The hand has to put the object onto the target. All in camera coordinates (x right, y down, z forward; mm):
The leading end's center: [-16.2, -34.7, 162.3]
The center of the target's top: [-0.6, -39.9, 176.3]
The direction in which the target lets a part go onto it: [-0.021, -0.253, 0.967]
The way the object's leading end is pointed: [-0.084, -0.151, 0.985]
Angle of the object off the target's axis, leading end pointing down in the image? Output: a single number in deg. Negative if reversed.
6.0
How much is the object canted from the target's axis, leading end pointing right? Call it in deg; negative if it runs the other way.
-3.6
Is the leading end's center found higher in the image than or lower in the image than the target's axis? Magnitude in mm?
lower, 2 mm
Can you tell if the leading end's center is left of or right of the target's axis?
left
